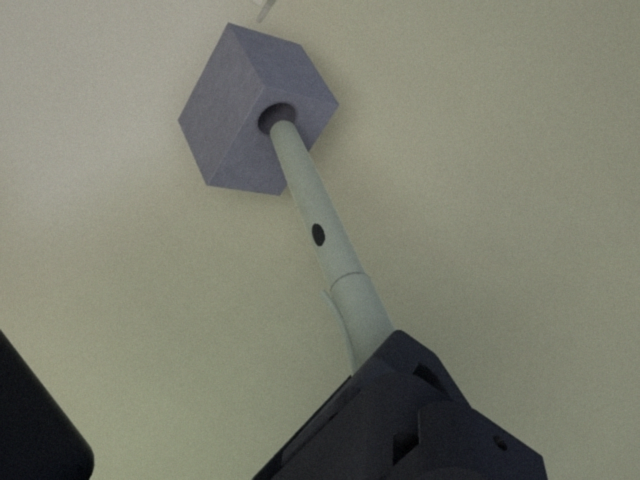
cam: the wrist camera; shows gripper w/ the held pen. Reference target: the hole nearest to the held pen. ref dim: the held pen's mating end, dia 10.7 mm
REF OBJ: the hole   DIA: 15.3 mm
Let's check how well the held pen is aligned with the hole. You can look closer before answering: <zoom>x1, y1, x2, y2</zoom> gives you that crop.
<zoom>230, 70, 360, 200</zoom>
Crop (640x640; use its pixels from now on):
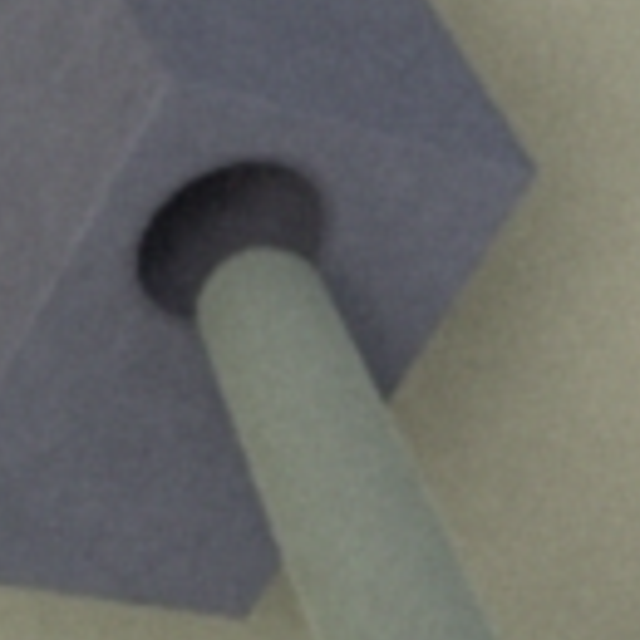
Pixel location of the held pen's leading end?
(253, 289)
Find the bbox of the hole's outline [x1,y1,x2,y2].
[136, 161, 324, 320]
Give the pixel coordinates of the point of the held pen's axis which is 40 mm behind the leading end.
(393, 614)
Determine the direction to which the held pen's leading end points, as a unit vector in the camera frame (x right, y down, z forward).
[-0.28, -0.67, 0.69]
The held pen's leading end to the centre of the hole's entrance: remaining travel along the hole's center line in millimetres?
3 mm
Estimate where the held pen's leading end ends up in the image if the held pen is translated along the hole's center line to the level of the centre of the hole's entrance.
(239, 265)
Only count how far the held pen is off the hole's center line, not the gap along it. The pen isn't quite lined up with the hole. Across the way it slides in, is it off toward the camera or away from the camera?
away
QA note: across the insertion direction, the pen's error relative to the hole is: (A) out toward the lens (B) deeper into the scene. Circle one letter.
B
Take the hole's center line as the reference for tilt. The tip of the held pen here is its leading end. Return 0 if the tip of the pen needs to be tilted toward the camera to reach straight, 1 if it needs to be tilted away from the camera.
0
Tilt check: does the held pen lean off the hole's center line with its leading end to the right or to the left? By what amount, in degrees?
Right, 4 degrees
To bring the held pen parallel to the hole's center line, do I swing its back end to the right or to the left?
Right
